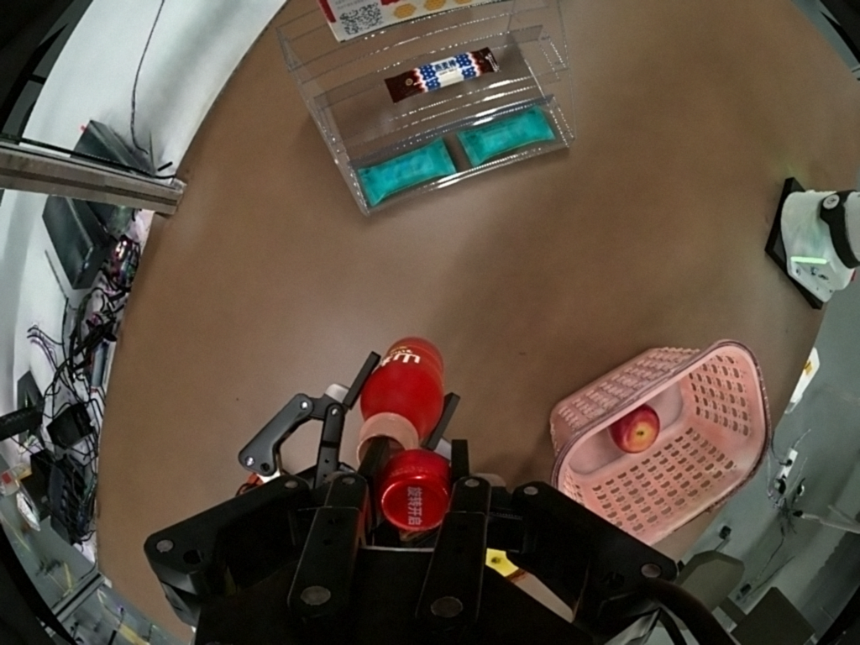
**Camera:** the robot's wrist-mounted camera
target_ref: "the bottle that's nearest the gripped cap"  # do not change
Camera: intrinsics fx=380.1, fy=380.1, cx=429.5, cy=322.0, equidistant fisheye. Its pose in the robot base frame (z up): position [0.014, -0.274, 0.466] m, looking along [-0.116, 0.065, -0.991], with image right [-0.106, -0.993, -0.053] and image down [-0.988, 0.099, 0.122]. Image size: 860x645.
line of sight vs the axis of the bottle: 29 degrees
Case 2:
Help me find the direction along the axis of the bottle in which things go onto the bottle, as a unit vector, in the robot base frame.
[0.00, 0.00, -1.00]
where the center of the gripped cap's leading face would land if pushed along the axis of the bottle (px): [420, 463]
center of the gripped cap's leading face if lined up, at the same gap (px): [377, 471]
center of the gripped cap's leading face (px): [418, 477]
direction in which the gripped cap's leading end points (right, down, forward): [0.03, -0.18, 0.98]
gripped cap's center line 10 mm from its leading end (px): [416, 491]
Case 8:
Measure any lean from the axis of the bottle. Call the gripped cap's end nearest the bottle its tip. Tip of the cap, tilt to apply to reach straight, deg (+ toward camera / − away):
-3°
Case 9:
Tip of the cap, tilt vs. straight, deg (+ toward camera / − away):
3°
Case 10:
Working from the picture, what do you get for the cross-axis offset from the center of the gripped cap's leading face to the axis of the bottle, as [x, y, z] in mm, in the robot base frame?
[3.7, 16.1, 0.0]
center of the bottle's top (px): [382, 457]
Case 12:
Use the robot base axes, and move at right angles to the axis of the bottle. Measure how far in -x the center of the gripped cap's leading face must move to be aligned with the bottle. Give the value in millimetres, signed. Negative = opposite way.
-3.7
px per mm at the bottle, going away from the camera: 2.0
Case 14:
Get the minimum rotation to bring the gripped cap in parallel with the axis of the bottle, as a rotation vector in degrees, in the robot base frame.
[-1, 3, 0]
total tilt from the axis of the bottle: 3 degrees
